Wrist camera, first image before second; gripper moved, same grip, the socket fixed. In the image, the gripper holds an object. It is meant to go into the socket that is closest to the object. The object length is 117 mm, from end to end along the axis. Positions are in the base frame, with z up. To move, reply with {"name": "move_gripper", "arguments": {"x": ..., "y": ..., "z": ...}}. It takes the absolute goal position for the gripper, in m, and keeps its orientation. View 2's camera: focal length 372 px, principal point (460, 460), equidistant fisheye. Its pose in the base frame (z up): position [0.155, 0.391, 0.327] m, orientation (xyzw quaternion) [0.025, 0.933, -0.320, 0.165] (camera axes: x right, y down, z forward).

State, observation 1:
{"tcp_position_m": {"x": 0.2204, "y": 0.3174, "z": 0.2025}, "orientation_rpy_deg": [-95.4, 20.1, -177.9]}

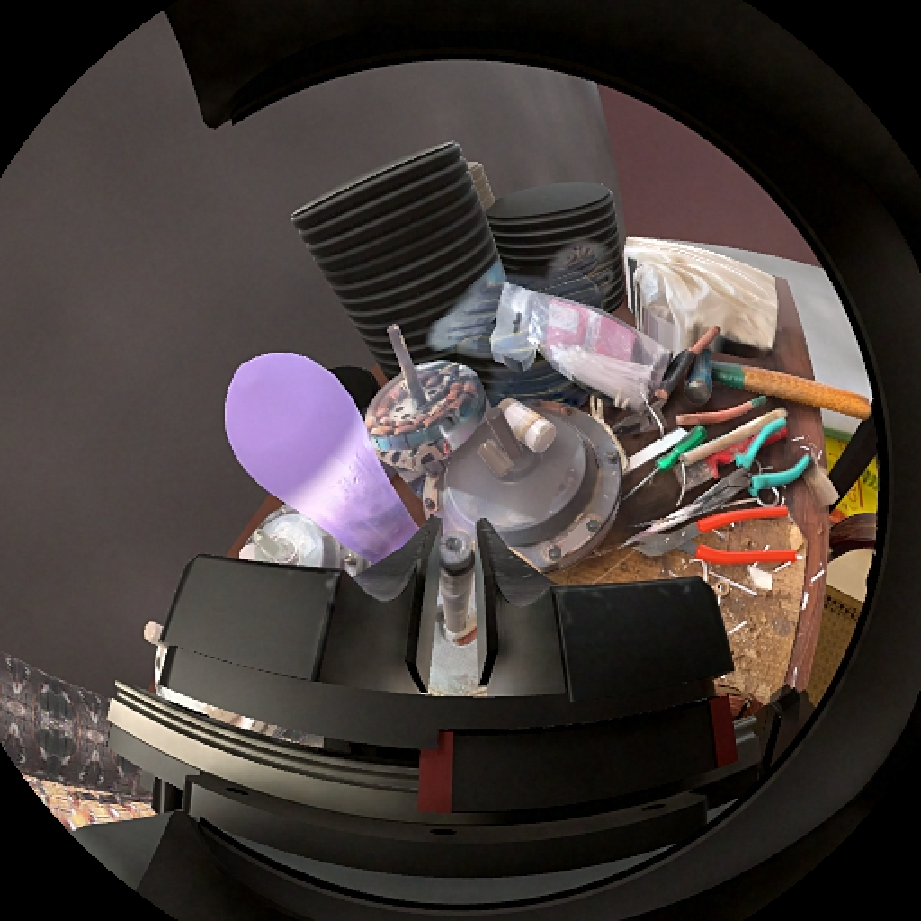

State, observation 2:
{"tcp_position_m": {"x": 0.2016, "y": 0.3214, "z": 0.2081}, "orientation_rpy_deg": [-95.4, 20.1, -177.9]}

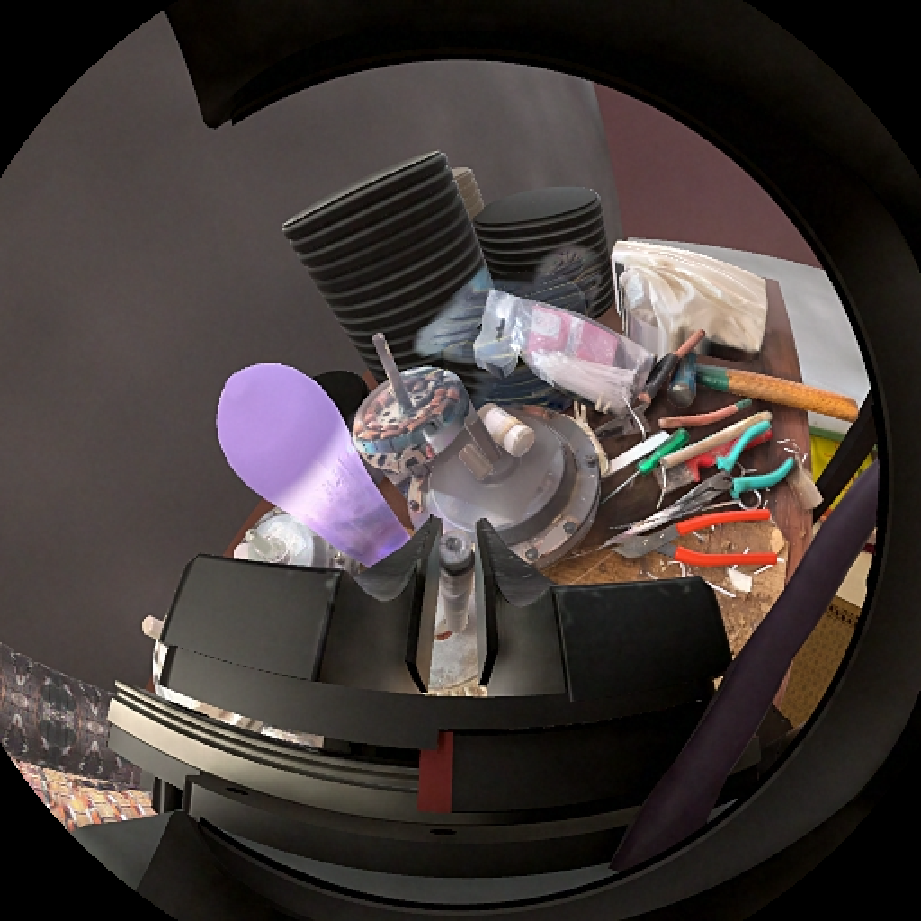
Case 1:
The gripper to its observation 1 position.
{"name": "move_gripper", "arguments": {"x": 0.2204, "y": 0.3174, "z": 0.2025}}
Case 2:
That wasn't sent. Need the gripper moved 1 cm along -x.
{"name": "move_gripper", "arguments": {"x": 0.1916, "y": 0.3214, "z": 0.2081}}
